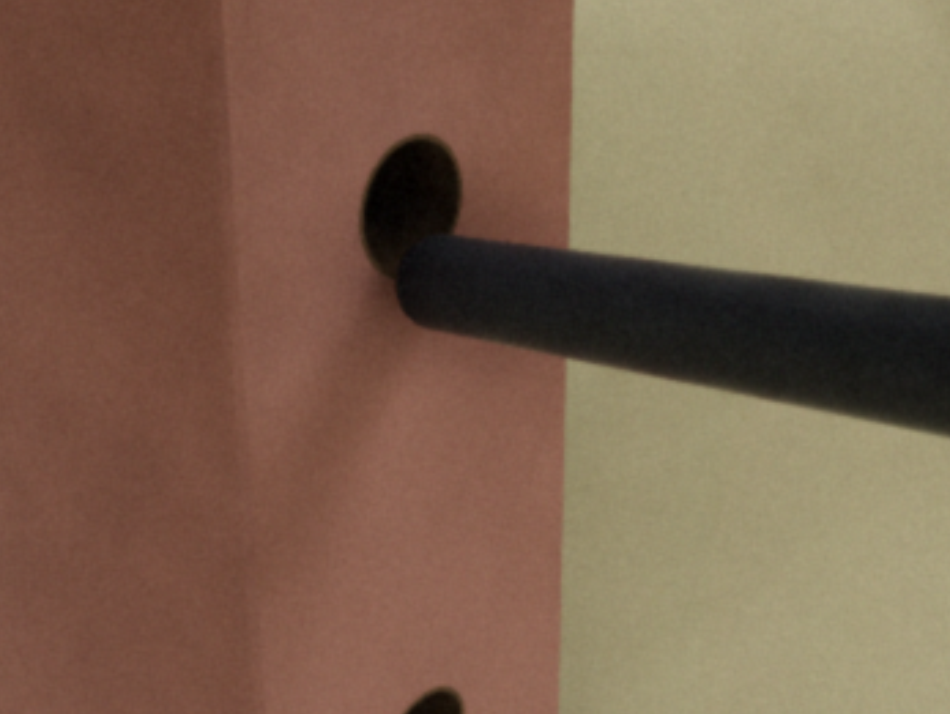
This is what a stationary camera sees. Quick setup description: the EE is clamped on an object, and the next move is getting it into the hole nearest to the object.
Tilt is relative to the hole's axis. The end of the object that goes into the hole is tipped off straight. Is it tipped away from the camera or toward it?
away
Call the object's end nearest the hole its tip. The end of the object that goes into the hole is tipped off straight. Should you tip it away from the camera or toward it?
toward
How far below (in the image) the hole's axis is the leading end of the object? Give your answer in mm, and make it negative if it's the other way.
4
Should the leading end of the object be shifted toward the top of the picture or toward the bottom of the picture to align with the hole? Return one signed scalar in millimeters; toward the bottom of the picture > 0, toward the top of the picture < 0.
-4
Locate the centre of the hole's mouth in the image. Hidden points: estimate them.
(413, 206)
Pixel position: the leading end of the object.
(431, 280)
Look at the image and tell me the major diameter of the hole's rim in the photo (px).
136 px
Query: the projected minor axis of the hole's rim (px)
90 px
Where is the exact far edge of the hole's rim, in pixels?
(454, 220)
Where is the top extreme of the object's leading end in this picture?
(443, 234)
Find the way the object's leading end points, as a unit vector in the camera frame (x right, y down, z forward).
[-0.67, -0.06, 0.74]
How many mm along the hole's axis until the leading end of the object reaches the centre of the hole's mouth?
2 mm
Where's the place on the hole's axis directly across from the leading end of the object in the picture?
(442, 214)
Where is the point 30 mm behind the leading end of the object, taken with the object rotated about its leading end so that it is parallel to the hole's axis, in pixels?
(922, 440)
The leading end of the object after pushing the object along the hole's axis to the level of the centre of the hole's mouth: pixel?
(402, 271)
